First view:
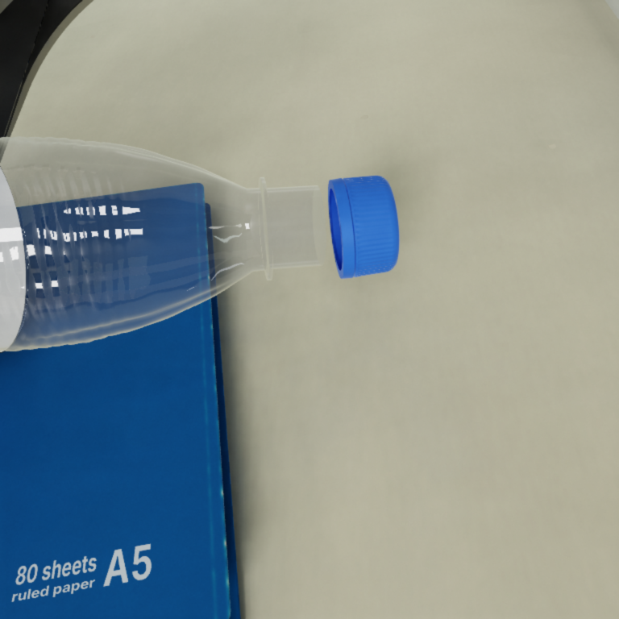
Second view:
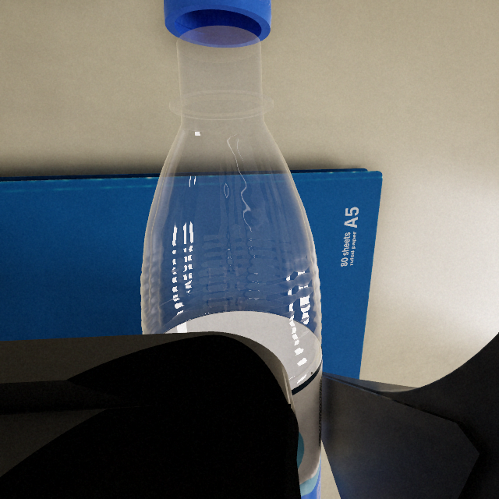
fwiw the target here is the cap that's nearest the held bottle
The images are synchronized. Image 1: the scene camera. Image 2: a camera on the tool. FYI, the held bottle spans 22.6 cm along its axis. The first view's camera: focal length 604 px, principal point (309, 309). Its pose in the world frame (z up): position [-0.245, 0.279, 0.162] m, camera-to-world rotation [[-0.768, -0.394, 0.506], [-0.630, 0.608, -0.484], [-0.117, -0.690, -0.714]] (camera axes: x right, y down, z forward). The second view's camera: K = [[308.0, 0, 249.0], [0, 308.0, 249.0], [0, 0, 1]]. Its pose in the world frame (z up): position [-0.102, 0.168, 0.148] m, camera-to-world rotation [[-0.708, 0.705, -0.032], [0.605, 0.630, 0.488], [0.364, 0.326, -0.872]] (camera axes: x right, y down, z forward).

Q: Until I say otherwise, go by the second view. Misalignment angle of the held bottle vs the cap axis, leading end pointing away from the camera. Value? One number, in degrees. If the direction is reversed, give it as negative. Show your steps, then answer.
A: If it were straight, the held bottle would be seen about 73° from end-on
It's seen about 68° from end-on
Its tail end leans 73 - 68 = 5° nearer to the camera, so its leading end points further from the camera
=> 5
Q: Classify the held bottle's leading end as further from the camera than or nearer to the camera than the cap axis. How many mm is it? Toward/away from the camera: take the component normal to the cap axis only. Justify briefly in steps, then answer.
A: The second view: leading end at (219, 46), cap at (218, 29)
The first view: leading end at (318, 225), cap at (335, 229)
Let g be the gap along the axis, d the offset away from the second view's camera, and s the offset to the right in the second view
s ≈ 0.2 mm
In the second view it looks 4.2 mm out along the axis: 0.94 g + 0.33 d = 4.2
In the first view it looks -1.9 mm across the axis (down is positive): 0.93 d + 0.38 s = -1.9
Solving: g = 5.2 mm, d = -2.1 mm
=> 2.1 mm nearer
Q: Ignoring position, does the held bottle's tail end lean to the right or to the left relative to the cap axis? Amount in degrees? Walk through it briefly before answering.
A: Leading end at (219, 46)
50 mm back along its center line: (228, 213)
If it were straight, that would be at (220, 212)
The difference has a component of 7.9 px to the right
At about 2.96 px/mm, that's 7.9 / 2.96 = 2.7 mm
Its tail end leans asin(2.7 / 50) = 3° that way, so its leading end points to the left
=> 3 degrees right
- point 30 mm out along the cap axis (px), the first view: (241, 241)
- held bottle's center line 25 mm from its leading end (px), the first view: (239, 231)
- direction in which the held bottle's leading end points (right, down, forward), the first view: [0.99, -0.09, 0.14]
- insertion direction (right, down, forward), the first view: [0.99, -0.13, 0.05]
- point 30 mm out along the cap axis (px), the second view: (219, 135)
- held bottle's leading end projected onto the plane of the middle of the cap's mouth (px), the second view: (219, 26)
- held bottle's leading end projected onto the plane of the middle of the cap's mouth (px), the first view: (335, 223)
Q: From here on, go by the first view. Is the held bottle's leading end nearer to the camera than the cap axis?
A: yes
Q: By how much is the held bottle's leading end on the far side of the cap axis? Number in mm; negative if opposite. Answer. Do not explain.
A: -1.0
